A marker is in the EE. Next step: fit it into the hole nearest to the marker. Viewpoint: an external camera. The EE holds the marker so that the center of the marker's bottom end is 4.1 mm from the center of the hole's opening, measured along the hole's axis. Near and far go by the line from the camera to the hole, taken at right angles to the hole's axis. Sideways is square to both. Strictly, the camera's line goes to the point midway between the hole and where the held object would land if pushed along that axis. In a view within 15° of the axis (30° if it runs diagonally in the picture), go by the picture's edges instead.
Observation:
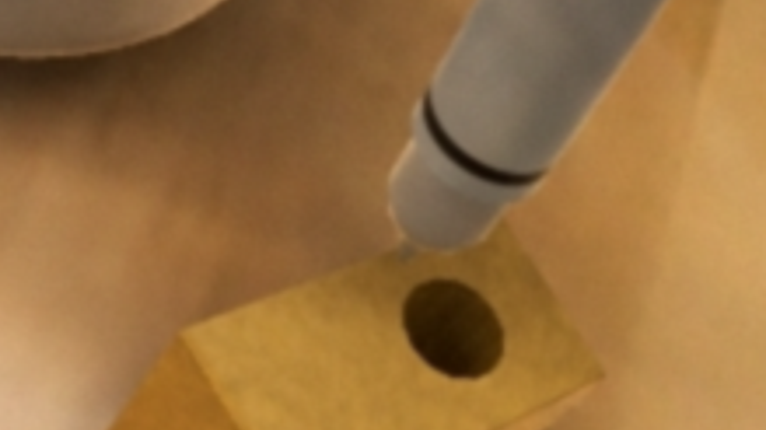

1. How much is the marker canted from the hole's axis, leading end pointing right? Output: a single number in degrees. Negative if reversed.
5
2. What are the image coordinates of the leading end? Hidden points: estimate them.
[403, 257]
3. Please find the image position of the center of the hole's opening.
[454, 328]
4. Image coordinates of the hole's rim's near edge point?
[424, 362]
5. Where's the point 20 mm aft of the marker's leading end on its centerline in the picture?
[506, 100]
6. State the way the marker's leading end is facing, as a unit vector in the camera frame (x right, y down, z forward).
[-0.46, 0.50, 0.74]
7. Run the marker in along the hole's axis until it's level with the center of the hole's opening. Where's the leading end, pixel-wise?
[381, 283]
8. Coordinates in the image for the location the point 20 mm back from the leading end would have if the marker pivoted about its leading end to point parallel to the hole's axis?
[525, 116]
